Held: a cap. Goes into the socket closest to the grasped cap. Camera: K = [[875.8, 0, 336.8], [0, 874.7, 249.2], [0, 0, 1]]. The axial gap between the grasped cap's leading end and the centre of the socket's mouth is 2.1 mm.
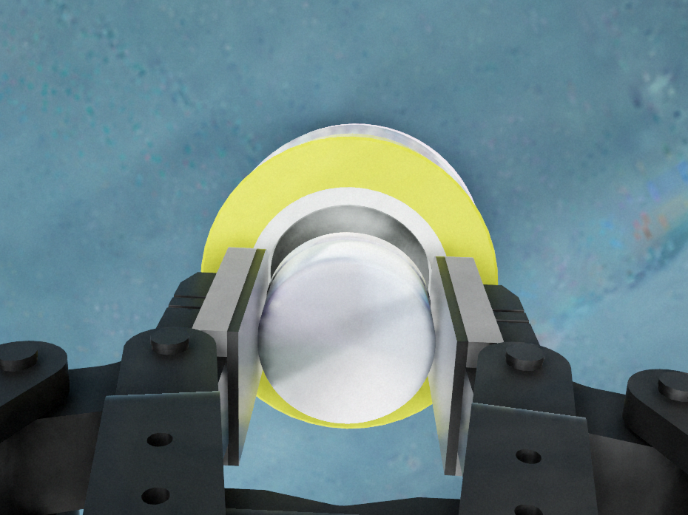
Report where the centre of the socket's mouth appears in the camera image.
[348, 286]
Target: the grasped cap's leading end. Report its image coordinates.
[348, 306]
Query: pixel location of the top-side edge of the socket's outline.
[348, 202]
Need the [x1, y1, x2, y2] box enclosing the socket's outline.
[264, 204, 433, 367]
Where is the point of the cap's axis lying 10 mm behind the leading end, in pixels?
[346, 325]
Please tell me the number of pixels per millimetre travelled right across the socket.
5.3
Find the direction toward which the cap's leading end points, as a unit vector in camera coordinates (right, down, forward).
[0.03, -0.29, 0.96]
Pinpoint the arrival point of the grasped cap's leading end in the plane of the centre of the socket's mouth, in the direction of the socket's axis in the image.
[348, 303]
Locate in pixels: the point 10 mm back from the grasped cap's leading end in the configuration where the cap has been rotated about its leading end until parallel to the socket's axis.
[347, 318]
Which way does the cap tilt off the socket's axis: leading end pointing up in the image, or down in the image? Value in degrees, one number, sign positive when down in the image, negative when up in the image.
-8
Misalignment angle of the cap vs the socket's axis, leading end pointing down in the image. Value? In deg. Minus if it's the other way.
-8
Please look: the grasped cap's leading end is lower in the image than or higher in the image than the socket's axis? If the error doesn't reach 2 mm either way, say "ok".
Lower
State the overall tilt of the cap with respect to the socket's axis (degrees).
8
